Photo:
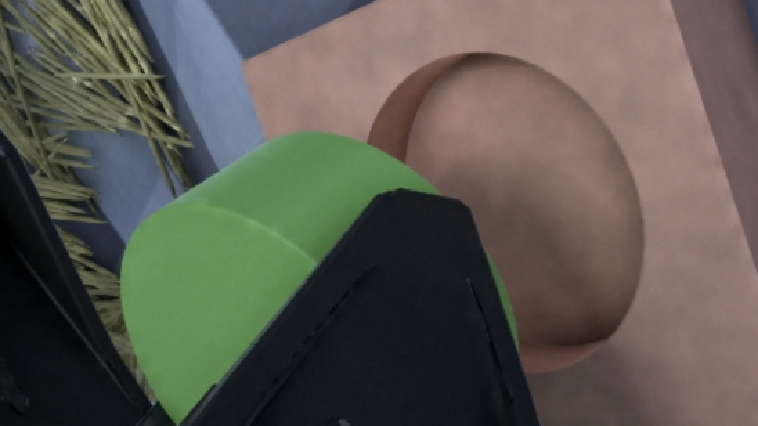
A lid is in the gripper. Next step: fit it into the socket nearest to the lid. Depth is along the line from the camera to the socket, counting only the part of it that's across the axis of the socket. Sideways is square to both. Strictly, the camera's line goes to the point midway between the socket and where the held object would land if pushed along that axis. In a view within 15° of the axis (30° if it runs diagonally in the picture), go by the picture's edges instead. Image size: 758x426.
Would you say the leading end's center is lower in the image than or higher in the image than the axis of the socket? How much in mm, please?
lower, 2 mm
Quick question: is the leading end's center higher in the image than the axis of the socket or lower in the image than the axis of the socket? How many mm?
lower, 2 mm
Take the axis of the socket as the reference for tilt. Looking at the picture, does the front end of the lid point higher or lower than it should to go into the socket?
higher
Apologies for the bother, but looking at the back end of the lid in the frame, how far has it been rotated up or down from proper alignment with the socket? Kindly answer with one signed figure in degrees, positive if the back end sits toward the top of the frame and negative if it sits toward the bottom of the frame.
-12°
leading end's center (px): (360, 294)
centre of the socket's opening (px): (488, 216)
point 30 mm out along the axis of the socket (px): (372, 270)
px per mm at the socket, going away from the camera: 4.9
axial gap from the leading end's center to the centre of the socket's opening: 34 mm
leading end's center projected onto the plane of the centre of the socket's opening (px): (494, 229)
